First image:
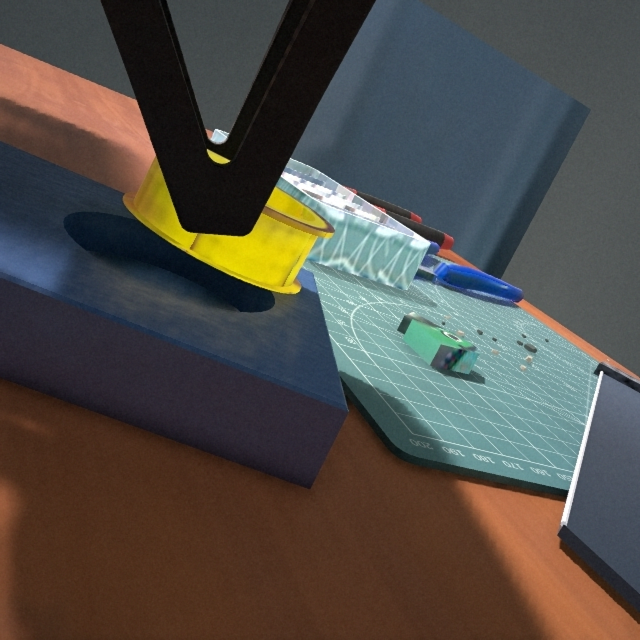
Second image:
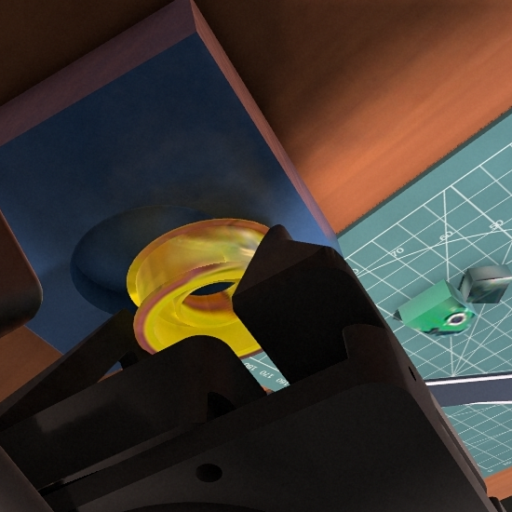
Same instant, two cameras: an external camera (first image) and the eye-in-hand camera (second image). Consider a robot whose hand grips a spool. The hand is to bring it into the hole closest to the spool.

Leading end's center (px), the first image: x=214, y=242
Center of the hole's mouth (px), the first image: x=173, y=259
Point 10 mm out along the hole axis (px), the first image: x=189, y=220
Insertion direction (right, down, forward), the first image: [-0.41, 0.87, 0.26]
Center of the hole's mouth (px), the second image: x=155, y=267
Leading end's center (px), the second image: x=208, y=274
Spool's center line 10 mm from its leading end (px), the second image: x=214, y=301
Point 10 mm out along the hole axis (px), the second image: x=158, y=293
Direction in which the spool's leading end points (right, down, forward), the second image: [-0.15, -0.80, 0.58]
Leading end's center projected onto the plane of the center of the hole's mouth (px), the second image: x=206, y=263
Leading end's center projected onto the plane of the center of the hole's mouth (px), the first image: x=207, y=258
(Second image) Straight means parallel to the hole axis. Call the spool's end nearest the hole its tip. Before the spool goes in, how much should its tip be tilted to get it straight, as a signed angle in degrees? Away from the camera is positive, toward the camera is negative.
+4.0°
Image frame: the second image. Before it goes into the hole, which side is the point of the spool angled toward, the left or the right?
It's angled toward the left.
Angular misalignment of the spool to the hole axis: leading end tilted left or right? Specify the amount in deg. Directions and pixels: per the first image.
4.9 degrees left
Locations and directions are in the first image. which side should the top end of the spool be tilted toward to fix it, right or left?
left
